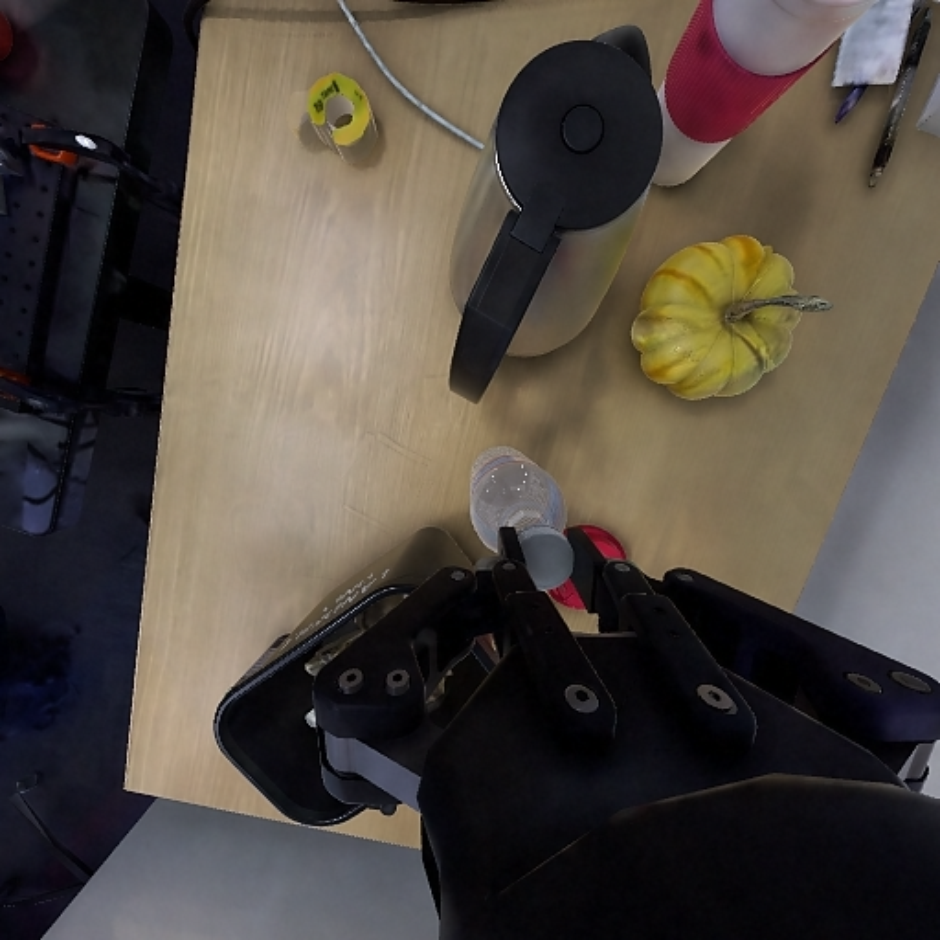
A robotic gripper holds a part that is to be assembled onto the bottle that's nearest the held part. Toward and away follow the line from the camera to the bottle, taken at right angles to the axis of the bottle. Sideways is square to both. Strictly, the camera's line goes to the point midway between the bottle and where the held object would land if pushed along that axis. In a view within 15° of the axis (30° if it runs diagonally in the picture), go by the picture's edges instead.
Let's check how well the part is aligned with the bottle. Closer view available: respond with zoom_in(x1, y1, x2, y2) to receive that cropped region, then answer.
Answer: zoom_in(450, 450, 640, 640)
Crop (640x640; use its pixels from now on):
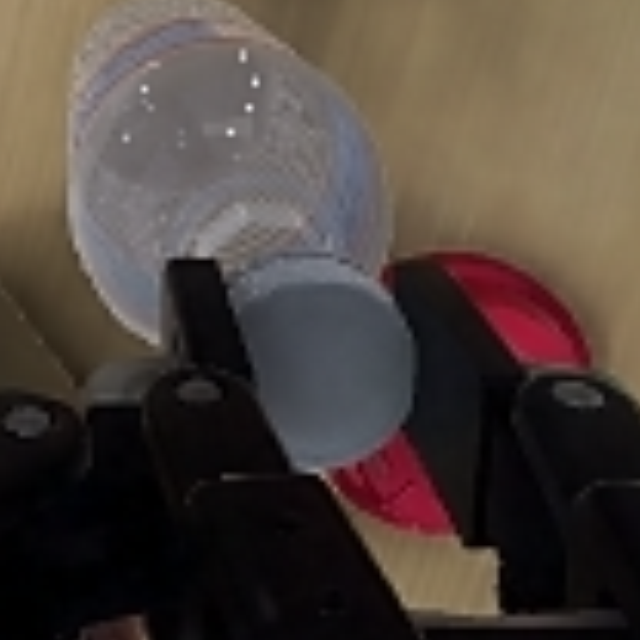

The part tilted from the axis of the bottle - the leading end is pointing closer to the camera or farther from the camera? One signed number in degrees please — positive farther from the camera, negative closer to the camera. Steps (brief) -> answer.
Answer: If it were straight, the part would be seen about 25° from end-on
It's seen about 24° from end-on
Its rear end leans 25 - 24 = 1° closer to the camera, so its leading end points farther from the camera
So: 1

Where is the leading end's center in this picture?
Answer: x=299, y=342

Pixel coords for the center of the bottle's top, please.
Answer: x=266, y=283

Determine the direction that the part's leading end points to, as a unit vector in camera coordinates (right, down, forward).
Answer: [0.01, -0.15, 0.99]

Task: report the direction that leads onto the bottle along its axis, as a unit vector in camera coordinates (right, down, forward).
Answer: [0.01, -0.16, 0.99]

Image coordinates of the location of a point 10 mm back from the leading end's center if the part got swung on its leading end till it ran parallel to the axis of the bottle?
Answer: x=313, y=371

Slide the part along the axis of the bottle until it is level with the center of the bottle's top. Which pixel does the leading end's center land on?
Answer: x=274, y=291

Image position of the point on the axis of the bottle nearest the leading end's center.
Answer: x=290, y=334

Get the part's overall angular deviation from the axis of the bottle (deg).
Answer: 1
